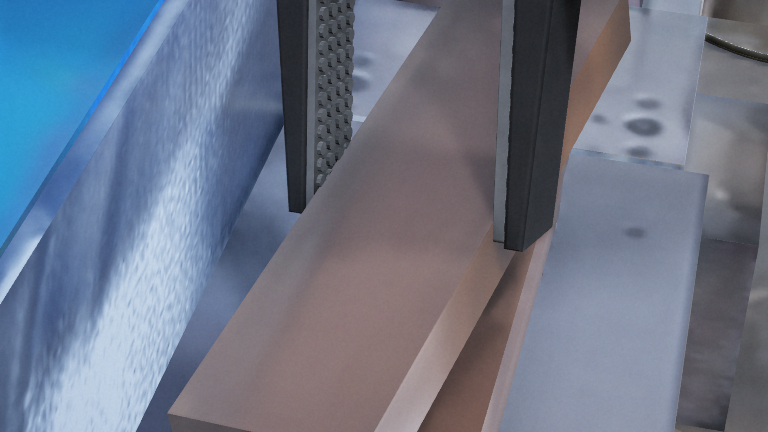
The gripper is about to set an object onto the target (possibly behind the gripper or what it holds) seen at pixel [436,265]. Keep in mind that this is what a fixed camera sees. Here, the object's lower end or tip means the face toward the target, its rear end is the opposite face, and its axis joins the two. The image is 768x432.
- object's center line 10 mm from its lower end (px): (425, 201)
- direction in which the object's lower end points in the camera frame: [0.13, 0.77, 0.62]
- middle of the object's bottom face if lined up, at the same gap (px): (441, 207)
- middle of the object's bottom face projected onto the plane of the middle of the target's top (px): (425, 292)
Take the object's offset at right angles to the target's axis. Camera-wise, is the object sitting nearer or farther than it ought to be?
nearer
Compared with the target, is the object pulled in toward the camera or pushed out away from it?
Pulled in
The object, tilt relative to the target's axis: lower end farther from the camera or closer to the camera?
farther
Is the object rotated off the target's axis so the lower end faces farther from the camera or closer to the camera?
farther
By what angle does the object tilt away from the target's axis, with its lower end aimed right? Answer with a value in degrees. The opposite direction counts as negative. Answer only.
10.2
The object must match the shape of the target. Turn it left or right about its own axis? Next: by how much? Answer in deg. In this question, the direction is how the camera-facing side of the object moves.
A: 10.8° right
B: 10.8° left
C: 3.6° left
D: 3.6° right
A
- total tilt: 11.8°
